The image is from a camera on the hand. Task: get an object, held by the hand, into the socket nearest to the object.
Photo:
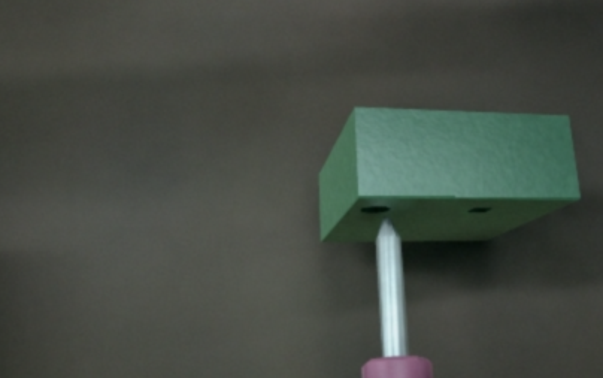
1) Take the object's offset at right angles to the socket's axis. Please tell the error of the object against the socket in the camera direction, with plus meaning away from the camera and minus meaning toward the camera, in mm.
+5.5 mm

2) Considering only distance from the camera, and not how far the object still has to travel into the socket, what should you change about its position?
Move it closer to the camera

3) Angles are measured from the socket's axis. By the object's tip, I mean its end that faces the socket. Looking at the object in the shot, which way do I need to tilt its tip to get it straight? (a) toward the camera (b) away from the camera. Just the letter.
a

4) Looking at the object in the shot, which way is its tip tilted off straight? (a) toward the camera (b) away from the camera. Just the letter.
b

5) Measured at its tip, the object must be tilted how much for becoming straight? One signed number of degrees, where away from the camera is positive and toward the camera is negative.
-10°

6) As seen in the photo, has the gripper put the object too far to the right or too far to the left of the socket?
It has put it too far to the right.

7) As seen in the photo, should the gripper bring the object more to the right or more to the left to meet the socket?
It should bring it more to the left.

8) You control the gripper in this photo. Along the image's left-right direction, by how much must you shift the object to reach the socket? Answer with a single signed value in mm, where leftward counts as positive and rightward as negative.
+3.4 mm
